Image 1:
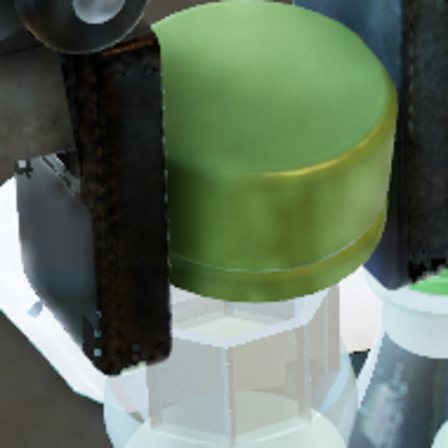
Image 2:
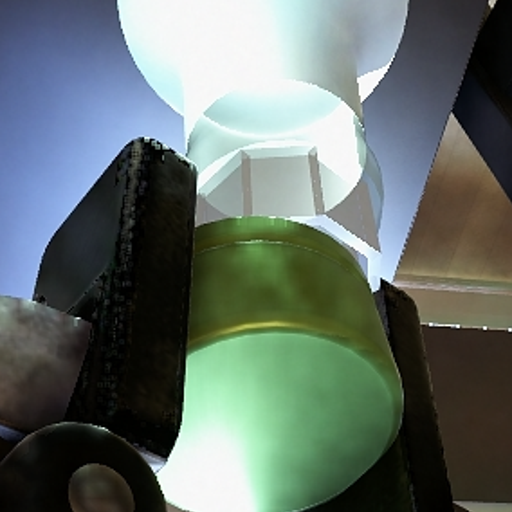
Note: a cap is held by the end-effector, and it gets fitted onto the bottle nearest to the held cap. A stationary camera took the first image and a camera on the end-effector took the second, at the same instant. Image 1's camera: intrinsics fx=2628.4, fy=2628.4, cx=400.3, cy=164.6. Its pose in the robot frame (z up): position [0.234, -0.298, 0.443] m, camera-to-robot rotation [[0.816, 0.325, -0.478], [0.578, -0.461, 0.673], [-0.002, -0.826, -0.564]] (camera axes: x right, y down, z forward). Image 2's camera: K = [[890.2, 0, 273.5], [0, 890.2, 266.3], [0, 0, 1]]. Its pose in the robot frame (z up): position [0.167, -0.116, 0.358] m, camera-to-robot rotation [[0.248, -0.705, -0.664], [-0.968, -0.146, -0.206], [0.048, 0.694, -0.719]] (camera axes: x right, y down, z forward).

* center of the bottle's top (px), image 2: [287, 287]
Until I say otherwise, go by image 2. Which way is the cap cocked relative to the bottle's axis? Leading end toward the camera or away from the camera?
away
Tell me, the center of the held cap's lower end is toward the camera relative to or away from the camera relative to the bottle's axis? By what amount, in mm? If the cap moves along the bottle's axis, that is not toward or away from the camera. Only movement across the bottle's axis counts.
toward, 0.7 mm
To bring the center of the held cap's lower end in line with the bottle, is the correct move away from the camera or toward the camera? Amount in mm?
away, 0.7 mm
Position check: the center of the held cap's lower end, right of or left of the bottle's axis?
left
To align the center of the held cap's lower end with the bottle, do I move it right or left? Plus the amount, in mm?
right, 4.7 mm
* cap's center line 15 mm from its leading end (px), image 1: [255, 90]
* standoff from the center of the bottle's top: 5.5 mm
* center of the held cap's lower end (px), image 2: [246, 322]
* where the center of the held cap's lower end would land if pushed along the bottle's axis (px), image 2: [245, 285]
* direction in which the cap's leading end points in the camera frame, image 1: [-0.09, 0.75, 0.65]
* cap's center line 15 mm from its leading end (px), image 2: [262, 424]
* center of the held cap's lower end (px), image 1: [247, 207]
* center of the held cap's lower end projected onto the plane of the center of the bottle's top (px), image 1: [248, 252]
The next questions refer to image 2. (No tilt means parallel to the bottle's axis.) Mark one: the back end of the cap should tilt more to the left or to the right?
left
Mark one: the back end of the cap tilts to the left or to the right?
right
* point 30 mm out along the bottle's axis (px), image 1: [212, 16]
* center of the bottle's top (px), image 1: [224, 277]
